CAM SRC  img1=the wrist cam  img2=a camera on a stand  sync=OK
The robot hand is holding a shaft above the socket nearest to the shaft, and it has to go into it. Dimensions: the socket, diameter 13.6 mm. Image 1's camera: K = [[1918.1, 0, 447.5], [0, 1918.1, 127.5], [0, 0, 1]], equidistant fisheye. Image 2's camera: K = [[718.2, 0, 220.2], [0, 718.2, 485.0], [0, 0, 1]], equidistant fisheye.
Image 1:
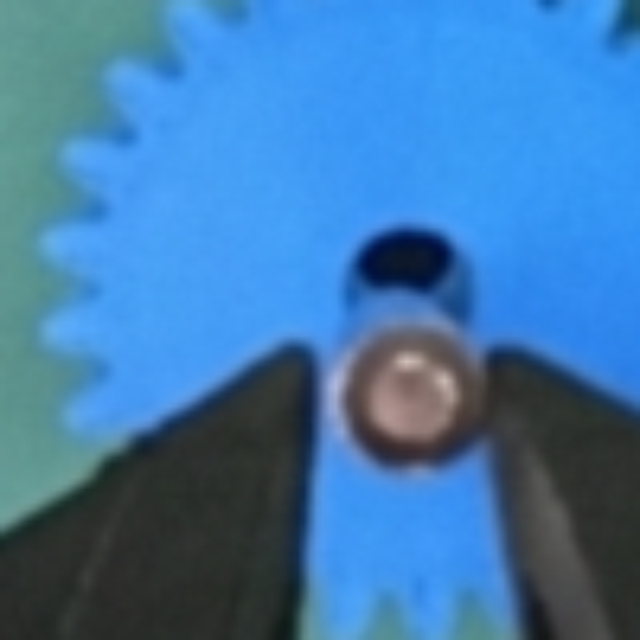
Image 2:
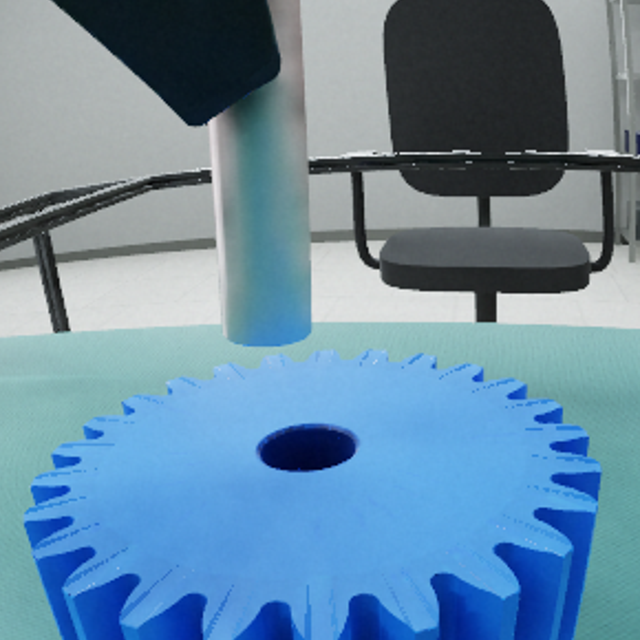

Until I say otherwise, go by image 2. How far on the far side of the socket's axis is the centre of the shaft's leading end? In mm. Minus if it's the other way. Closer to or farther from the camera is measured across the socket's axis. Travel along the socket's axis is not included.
+2.0
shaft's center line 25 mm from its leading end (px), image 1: (401, 370)
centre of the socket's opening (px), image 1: (410, 290)
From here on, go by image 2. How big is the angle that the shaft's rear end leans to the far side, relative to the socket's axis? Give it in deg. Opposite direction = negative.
-0.9
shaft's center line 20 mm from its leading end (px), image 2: (260, 184)
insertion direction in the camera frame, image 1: [-0.04, -0.04, 1.00]
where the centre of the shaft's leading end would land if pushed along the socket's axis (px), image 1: (392, 325)
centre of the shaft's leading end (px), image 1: (394, 349)
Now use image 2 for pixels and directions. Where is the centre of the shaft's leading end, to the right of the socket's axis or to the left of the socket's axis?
left
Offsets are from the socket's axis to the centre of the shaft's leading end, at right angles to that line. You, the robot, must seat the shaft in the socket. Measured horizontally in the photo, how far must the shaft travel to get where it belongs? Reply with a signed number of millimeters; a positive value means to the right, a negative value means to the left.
+3.8 mm
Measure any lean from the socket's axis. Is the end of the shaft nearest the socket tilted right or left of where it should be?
left
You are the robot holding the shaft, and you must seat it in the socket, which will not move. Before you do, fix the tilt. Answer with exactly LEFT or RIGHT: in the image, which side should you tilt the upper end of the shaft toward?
LEFT
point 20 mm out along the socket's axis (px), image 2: (293, 308)
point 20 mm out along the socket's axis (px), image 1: (414, 315)
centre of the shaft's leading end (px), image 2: (267, 333)
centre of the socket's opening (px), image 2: (307, 446)
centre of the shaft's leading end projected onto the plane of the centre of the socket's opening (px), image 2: (280, 442)
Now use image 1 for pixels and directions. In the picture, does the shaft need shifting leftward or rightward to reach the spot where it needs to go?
It needs shifting rightward.
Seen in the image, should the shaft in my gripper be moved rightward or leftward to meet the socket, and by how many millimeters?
Rightward, 2.0 mm
